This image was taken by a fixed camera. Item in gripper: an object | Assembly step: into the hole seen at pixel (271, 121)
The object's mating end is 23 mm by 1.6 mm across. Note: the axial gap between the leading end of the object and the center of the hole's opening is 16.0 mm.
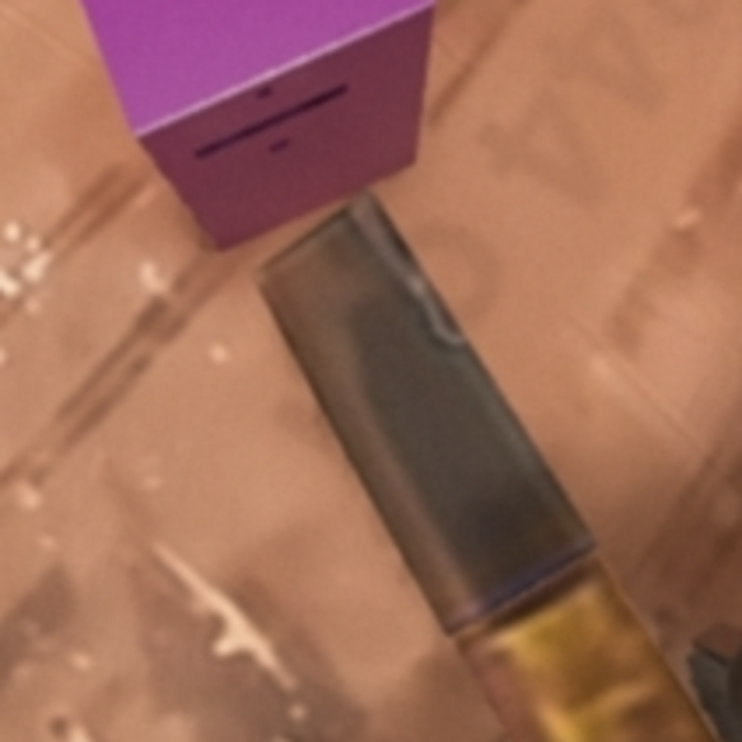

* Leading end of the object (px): (310, 232)
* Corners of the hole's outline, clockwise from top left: (193, 152), (347, 83), (347, 91), (197, 159)
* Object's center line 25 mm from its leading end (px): (388, 365)
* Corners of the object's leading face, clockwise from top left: (250, 271), (368, 187), (372, 191), (255, 274)
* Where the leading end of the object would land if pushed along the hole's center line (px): (269, 142)
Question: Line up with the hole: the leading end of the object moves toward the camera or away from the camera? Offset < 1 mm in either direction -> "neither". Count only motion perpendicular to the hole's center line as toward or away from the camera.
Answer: Toward
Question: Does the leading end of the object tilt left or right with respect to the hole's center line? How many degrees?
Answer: 4° left
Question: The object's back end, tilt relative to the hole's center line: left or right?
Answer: Right
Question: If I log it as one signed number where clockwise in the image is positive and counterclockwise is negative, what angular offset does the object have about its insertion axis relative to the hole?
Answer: -16°
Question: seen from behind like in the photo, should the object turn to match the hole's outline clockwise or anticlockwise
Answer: clockwise
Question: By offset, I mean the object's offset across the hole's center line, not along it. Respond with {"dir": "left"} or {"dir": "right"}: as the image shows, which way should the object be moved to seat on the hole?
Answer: {"dir": "right"}
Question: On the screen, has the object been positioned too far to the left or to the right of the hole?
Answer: It has been positioned too far to the left.
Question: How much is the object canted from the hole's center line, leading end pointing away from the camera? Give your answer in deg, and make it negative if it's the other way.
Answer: 16
